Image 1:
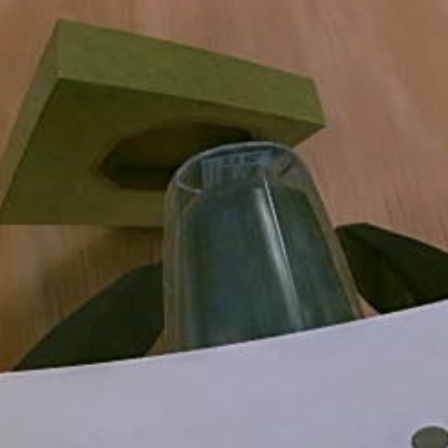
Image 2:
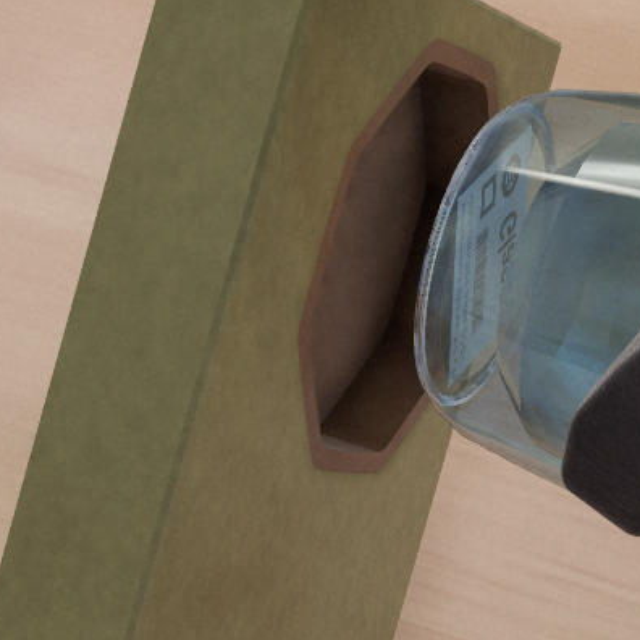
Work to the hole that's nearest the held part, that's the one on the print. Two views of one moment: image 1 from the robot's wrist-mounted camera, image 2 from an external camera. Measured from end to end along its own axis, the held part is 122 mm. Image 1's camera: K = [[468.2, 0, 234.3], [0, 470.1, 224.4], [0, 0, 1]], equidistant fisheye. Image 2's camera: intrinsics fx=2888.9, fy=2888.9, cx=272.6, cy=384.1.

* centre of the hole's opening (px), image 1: (179, 161)
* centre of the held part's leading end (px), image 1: (234, 168)
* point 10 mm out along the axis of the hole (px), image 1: (183, 186)
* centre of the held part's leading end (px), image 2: (480, 253)
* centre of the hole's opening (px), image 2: (406, 262)
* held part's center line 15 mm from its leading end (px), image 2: (573, 280)
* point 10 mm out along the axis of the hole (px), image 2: (469, 280)
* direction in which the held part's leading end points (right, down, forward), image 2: [-0.88, -0.28, 0.39]
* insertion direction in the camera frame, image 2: [-0.88, -0.27, 0.40]
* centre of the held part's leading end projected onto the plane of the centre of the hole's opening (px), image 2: (465, 249)
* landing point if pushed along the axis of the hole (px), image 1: (232, 161)
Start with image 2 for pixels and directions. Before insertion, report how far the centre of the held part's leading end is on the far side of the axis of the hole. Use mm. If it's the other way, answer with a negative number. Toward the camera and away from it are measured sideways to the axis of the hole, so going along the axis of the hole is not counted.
21.6
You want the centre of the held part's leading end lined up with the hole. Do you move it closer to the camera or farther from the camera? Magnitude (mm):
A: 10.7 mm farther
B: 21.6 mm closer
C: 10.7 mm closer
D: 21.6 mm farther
B
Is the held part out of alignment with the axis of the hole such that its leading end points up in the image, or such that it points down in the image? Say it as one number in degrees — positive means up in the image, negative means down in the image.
0
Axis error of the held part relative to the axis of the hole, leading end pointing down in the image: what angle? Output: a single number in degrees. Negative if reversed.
0
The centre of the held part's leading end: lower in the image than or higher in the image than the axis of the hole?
higher
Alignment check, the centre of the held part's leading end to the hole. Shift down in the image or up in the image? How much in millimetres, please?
4.2 mm down
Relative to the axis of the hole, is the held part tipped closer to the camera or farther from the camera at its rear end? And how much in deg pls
1° farther
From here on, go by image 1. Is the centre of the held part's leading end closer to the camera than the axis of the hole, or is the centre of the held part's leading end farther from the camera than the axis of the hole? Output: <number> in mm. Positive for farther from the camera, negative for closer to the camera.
9.5
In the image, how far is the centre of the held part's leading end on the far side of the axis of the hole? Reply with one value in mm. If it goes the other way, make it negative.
9.5
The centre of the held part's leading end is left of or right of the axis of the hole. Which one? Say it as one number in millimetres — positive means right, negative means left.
19.9
